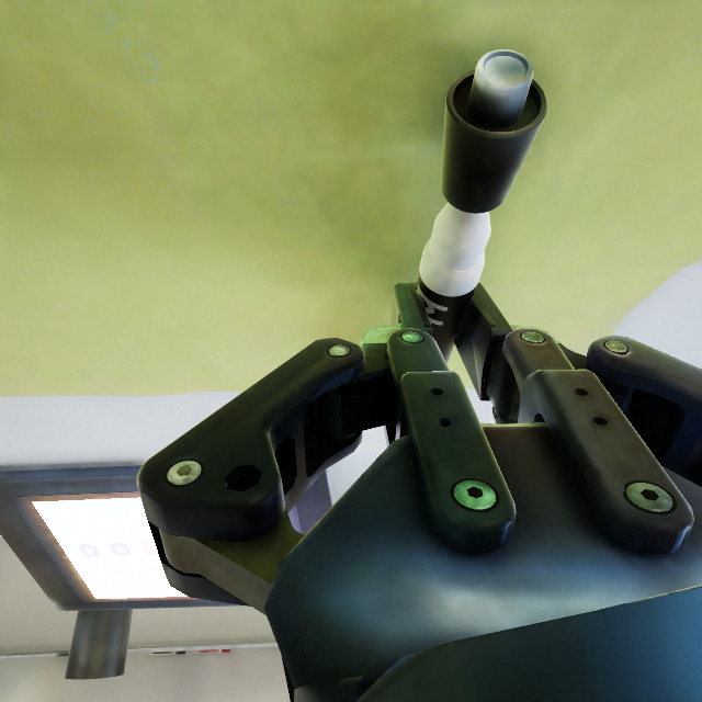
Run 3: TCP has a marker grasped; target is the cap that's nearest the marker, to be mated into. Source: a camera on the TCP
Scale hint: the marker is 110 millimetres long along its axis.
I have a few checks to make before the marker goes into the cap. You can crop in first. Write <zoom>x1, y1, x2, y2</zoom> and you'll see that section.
<zoom>390, 120, 570, 300</zoom>
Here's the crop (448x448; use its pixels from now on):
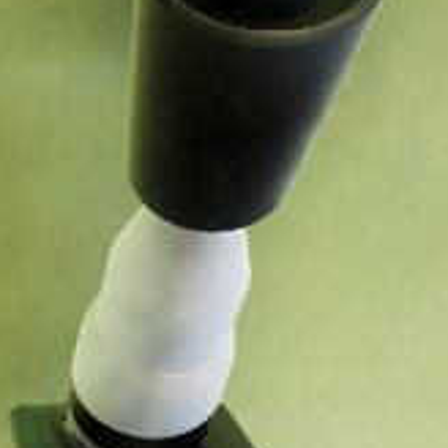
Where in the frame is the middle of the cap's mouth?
[208, 167]
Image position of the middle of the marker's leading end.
[200, 195]
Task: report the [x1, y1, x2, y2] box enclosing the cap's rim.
[128, 108, 288, 229]
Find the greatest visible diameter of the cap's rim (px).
160 px
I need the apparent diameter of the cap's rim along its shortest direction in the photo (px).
121 px
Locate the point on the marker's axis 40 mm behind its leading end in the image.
[129, 432]
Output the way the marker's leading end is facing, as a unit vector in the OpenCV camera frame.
[0.01, -0.47, -0.88]
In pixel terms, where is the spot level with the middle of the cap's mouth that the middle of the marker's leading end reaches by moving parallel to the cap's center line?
[207, 168]
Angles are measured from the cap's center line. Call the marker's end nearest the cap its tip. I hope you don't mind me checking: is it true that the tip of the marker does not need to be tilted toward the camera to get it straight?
No
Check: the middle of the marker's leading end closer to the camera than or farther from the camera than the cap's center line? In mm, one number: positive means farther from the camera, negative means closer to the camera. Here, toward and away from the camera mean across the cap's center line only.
-0.2
